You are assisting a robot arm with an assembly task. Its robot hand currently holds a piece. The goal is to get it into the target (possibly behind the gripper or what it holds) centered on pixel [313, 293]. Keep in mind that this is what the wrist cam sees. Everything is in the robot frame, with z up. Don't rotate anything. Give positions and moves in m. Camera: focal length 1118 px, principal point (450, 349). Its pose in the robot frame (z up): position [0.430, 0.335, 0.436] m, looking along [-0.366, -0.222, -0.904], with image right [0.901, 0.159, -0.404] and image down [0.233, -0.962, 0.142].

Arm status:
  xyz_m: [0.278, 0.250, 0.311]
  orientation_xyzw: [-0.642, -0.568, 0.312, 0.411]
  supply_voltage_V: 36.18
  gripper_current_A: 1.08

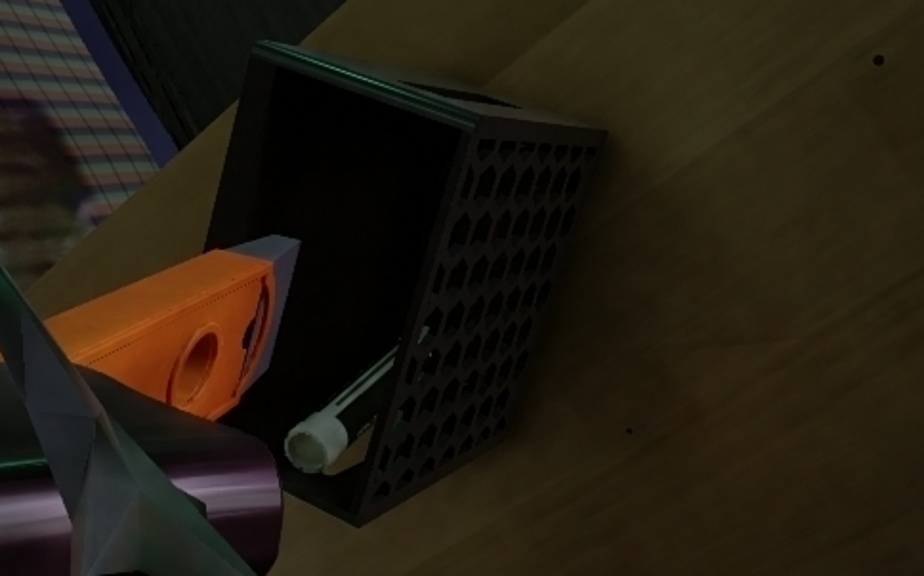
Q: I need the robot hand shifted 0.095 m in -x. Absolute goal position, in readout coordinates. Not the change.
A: [0.183, 0.250, 0.311]
